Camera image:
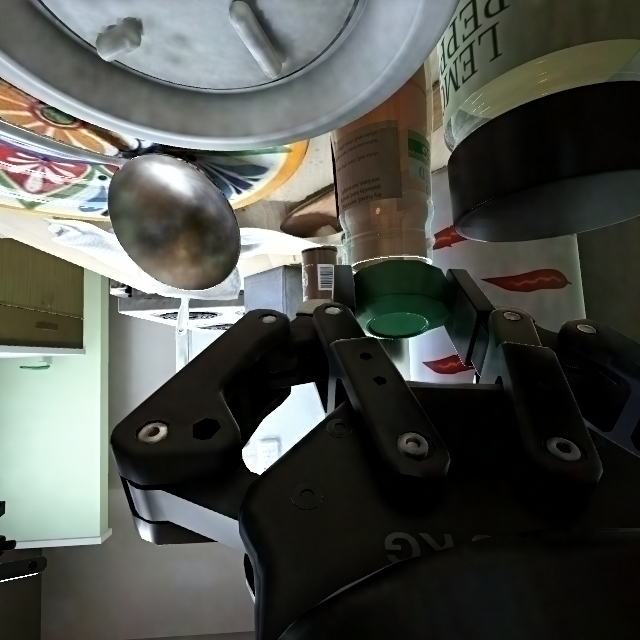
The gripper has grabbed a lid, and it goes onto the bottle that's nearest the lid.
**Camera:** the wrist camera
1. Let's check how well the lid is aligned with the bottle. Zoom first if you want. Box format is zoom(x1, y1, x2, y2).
zoom(300, 210, 470, 380)
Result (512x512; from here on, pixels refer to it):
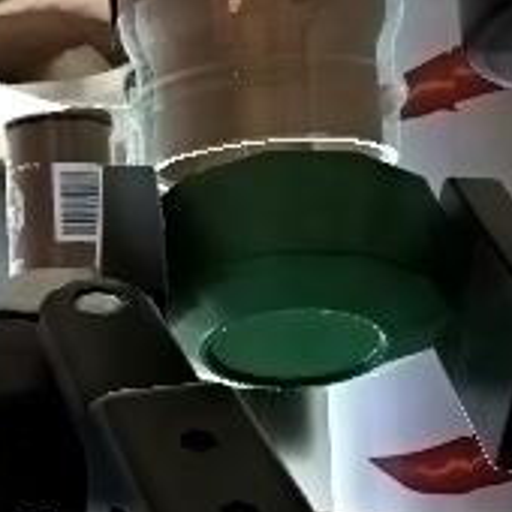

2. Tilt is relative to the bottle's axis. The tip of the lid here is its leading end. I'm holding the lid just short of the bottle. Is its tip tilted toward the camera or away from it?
Away from the camera.

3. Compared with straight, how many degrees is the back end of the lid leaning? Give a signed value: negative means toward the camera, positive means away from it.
-21°

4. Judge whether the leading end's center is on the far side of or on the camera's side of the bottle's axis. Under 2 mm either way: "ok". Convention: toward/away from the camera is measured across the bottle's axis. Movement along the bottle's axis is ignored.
ok
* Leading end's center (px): (287, 234)
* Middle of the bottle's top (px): (269, 169)
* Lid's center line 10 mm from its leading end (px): (291, 300)
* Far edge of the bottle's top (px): (271, 194)
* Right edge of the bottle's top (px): (402, 158)
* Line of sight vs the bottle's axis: 78°
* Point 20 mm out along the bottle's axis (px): (278, 315)
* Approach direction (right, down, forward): [-0.05, -0.99, 0.09]
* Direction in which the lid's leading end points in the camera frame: [0.03, -0.90, 0.44]
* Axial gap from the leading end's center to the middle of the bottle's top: 9.1 mm
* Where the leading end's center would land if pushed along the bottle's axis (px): (283, 168)
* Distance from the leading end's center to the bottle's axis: 1.8 mm
